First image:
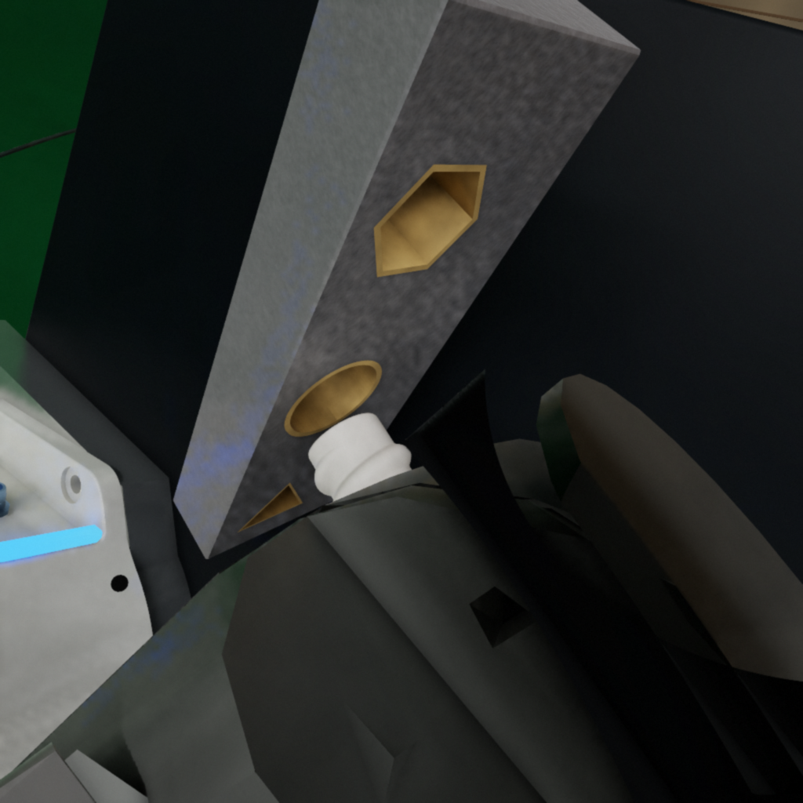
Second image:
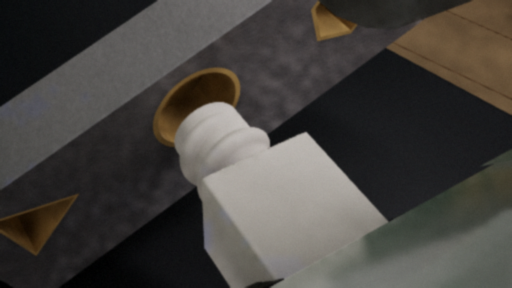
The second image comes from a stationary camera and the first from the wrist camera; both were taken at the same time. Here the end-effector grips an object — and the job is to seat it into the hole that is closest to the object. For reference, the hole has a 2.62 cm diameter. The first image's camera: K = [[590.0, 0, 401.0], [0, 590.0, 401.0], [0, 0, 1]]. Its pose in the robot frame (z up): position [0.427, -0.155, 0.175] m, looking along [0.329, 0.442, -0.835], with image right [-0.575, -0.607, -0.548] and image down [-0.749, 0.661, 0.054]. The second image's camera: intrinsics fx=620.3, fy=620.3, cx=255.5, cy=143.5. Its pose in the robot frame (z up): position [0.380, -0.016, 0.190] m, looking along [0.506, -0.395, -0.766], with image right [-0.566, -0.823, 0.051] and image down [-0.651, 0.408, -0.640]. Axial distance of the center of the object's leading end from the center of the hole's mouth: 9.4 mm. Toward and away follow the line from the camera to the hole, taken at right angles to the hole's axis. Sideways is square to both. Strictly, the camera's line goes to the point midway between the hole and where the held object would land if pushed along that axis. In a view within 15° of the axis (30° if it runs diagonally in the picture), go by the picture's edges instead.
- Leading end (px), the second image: [205, 129]
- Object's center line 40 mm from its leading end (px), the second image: [285, 232]

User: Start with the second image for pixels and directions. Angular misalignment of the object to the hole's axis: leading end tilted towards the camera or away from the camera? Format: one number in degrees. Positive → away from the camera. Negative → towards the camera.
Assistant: 3

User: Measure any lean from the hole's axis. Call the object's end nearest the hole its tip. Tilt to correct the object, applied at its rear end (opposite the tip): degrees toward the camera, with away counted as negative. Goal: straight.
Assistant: -3°
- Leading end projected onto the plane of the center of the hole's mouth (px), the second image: [188, 108]
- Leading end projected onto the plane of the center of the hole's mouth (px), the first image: [323, 408]
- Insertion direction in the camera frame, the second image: [-0.57, -0.65, 0.51]
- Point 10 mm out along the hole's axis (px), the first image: [355, 429]
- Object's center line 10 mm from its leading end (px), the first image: [362, 468]

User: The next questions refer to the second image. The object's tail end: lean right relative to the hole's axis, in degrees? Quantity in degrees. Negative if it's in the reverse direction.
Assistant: -1
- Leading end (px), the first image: [342, 436]

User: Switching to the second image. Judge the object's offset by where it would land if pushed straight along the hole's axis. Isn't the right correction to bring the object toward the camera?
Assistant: No

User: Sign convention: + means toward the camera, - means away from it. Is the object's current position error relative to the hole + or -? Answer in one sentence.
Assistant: The error is +.
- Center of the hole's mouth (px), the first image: [334, 399]
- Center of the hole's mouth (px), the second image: [198, 108]
